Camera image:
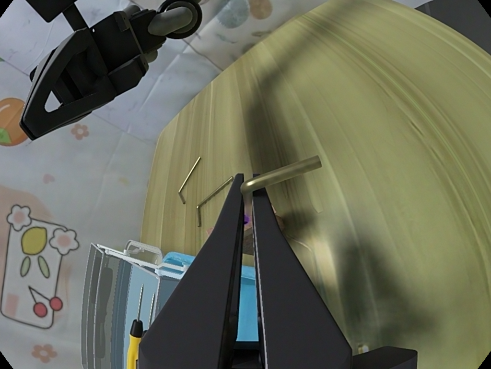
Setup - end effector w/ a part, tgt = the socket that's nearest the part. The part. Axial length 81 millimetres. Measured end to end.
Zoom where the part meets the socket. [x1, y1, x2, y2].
[200, 160, 300, 260]
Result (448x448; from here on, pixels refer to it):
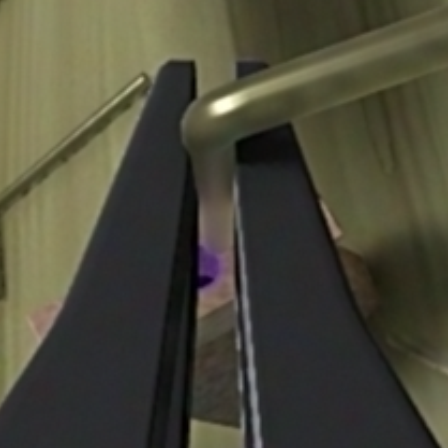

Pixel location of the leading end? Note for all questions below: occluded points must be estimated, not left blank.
(218, 240)

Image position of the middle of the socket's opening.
(196, 267)

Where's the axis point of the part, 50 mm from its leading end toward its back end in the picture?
(216, 172)

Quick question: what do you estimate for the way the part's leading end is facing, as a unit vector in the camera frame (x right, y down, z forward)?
[0.02, 0.28, 0.96]

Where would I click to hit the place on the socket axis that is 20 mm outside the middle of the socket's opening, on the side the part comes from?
(190, 242)

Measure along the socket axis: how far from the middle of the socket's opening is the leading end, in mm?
Unclear when looking along the axis: probably 0 to 10 mm. A side view would help.

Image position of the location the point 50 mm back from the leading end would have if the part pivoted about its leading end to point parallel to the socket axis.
(210, 142)

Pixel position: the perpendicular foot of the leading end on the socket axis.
(195, 262)

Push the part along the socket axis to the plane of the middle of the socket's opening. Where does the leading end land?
(219, 245)

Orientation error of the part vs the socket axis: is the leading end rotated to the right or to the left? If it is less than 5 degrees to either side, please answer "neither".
neither

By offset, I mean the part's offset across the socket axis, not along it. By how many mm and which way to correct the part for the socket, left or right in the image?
3.6 mm left

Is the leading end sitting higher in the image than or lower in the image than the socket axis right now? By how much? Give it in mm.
Higher, 3.5 mm

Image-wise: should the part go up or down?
Down

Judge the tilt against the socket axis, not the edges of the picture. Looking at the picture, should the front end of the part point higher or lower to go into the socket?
lower

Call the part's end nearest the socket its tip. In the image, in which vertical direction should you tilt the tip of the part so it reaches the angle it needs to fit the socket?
Down

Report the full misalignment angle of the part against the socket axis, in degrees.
4 degrees

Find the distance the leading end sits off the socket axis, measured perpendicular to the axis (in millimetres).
5.0 mm
